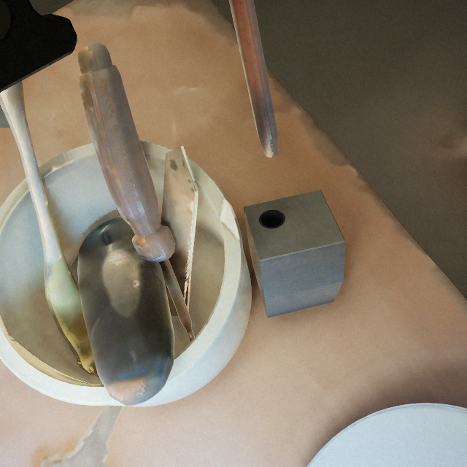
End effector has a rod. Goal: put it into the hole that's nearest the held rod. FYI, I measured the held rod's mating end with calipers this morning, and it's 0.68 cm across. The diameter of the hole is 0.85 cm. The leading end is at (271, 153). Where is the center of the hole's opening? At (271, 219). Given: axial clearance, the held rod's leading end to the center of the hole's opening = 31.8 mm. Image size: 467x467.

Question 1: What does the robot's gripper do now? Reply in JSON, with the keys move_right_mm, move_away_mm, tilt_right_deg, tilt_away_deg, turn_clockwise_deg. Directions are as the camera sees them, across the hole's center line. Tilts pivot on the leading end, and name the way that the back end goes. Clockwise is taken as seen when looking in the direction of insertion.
{"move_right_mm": -1.9, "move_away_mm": -0.9, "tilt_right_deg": 6, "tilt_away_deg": -7, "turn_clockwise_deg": 0}
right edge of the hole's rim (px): (282, 218)
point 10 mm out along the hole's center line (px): (270, 200)
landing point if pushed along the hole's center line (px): (276, 217)
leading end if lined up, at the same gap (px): (266, 155)
